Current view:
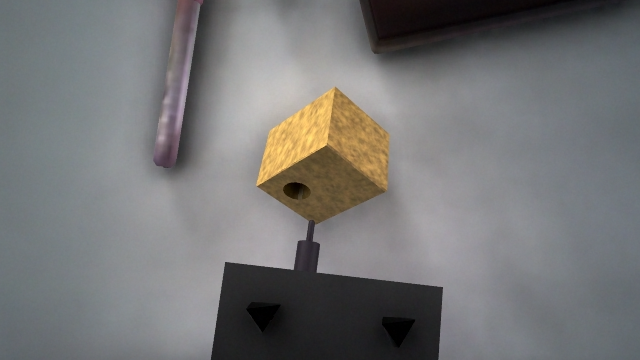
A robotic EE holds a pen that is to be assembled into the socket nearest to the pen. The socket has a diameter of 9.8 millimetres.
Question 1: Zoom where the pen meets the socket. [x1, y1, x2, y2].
[250, 160, 380, 290]
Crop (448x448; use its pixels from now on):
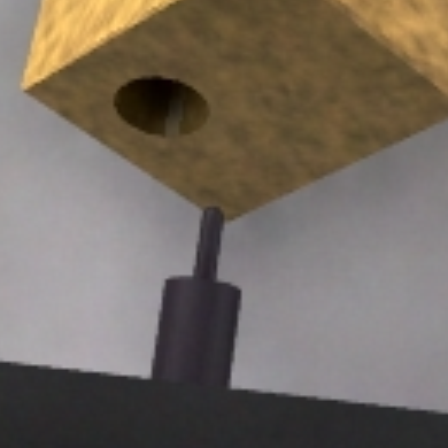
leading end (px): (214, 205)
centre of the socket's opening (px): (161, 107)
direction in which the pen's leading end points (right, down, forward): [0.13, -0.93, 0.35]
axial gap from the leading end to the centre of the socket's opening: 10.7 mm
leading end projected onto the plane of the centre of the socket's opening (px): (227, 120)

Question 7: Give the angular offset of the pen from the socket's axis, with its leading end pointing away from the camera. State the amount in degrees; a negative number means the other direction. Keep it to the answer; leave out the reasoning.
-19

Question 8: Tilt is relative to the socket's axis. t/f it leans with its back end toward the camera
false
